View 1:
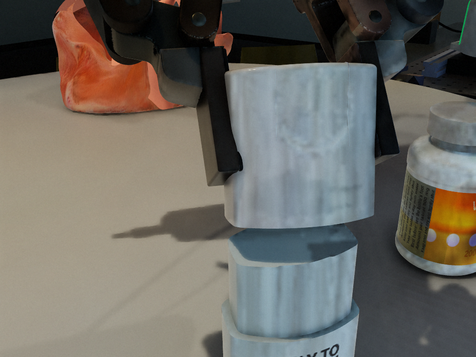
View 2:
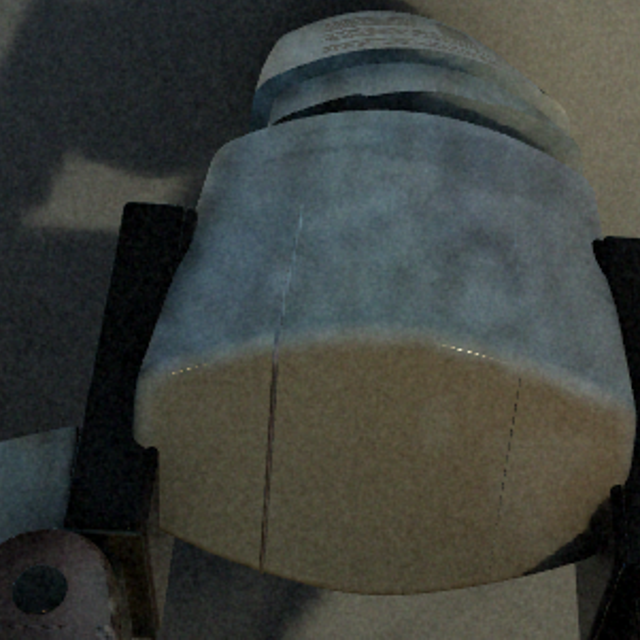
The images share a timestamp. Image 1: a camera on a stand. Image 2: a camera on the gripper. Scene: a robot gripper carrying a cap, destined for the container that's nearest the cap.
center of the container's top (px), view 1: x=292, y=239
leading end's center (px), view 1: x=298, y=215
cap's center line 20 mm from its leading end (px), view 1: x=296, y=151
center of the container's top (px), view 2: x=421, y=194
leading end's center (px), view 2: x=399, y=228
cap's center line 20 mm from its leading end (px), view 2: x=395, y=320
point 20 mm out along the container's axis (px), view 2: x=434, y=231
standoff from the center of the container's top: 6.7 mm
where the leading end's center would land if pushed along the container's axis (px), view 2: x=396, y=216
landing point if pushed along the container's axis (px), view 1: x=297, y=233
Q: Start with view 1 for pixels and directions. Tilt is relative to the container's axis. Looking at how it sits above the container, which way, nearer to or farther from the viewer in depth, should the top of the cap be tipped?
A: Toward the viewer
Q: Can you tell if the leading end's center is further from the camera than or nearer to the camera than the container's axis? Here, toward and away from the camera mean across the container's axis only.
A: further
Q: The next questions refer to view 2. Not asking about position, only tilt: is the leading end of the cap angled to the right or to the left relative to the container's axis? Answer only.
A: right
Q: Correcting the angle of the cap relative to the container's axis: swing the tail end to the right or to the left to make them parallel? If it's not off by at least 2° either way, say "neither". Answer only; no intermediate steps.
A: right
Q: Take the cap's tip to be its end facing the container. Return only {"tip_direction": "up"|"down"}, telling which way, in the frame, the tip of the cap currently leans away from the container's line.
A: {"tip_direction": "up"}
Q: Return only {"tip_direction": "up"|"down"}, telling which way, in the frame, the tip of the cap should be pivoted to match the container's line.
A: {"tip_direction": "down"}
